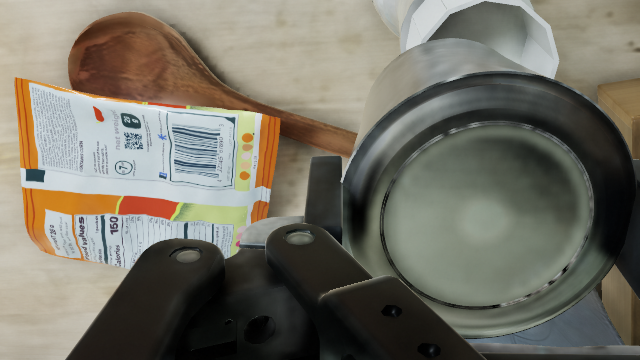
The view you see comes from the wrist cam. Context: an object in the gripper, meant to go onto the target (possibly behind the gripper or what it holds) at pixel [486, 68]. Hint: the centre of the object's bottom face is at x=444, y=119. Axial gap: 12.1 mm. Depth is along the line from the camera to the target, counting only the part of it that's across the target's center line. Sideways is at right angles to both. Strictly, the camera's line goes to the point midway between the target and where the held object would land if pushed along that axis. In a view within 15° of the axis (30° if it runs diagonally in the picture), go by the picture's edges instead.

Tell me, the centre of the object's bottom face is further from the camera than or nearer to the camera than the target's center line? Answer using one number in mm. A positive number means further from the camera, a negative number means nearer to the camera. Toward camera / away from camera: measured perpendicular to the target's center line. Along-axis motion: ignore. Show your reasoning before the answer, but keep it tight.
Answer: Leading end at x=444, y=119, target at x=486, y=68
Gap along the axis ≈ 12.1 mm
Pushed straight on, it lands at x=439, y=106
Its miss has a component of 12.9 px further from the camera
Scale that way ≈ 3.09 px/mm
Offset = 12.9 / 3.09 = 4.2 mm
Answer: 4.2
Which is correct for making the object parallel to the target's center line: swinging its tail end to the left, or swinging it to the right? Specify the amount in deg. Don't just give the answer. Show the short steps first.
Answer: Leading end at x=444, y=119
50 mm back along its center line: x=477, y=197
If it were straight, that would be at x=472, y=196
The difference has a component of 3.7 px to the right
At about 4.47 px/mm, that's 3.7 / 4.47 = 0.8 mm
Its tail end leans asin(0.8 / 50) = 1° that way, so its leading end points to the left
Answer: left, 1°
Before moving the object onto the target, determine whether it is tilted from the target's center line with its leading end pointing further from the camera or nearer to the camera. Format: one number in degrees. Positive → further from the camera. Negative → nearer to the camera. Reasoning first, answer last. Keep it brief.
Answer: Leading end at x=444, y=119
50 mm back along its center line: x=477, y=197
If it were straight, that would be at x=472, y=196
The difference has a component of 3.0 px further from the camera
At about 3.9 px/mm, that's 3.0 / 3.9 = 0.8 mm
Its tail end leans asin(0.8 / 50) = 1° that way, so its leading end points nearer to the camera
Answer: -1
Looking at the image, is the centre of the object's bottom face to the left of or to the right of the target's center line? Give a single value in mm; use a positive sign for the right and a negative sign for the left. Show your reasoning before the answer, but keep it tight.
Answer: Leading end at x=444, y=119, target at x=486, y=68
Gap along the axis ≈ 12.1 mm
Pushed straight on, it lands at x=439, y=106
Its miss has a component of 58.4 px to the left
Scale that way ≈ 3.39 px/mm
Offset = 58.4 / 3.39 = 17.2 mm
Answer: -17.2
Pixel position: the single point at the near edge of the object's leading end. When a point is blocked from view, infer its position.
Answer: x=407, y=48
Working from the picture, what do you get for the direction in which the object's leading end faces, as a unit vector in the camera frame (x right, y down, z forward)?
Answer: [0.01, -0.43, 0.90]
